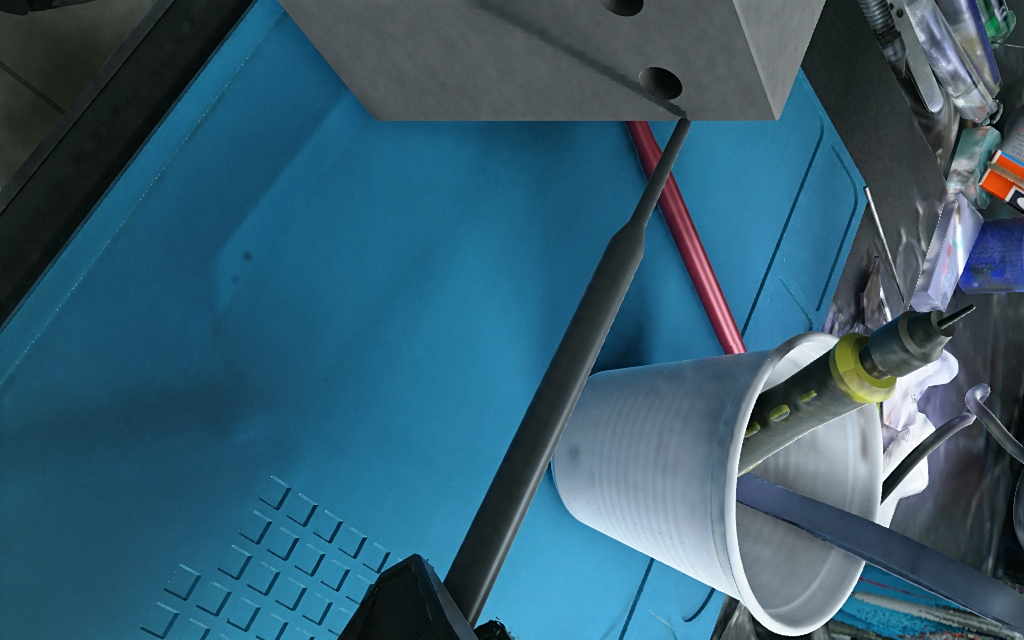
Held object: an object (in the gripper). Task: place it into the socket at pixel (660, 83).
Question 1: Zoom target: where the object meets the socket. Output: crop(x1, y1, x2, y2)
crop(560, 20, 850, 310)
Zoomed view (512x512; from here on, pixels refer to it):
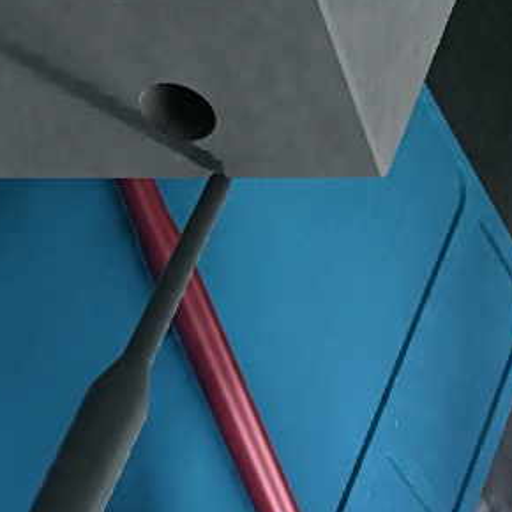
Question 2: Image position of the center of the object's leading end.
(219, 182)
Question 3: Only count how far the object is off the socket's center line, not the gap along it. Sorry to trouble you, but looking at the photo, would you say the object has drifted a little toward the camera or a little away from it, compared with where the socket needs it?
away
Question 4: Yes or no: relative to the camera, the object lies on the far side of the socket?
Yes
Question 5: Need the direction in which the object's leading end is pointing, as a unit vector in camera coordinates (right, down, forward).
[0.39, -0.72, 0.58]
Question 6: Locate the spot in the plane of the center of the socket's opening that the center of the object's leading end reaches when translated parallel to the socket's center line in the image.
(225, 169)
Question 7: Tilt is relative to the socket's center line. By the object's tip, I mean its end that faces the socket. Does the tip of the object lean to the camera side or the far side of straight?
It leans to the far side, by 14°.
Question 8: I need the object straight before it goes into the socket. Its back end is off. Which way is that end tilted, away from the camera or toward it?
Toward the camera.
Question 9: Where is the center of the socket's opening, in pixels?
(177, 112)
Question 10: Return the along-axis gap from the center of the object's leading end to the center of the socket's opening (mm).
1.7 mm
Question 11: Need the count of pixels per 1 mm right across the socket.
10.1
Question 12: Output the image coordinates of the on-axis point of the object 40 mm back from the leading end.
(91, 455)
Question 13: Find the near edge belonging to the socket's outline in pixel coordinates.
(187, 87)
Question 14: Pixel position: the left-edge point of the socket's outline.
(139, 96)
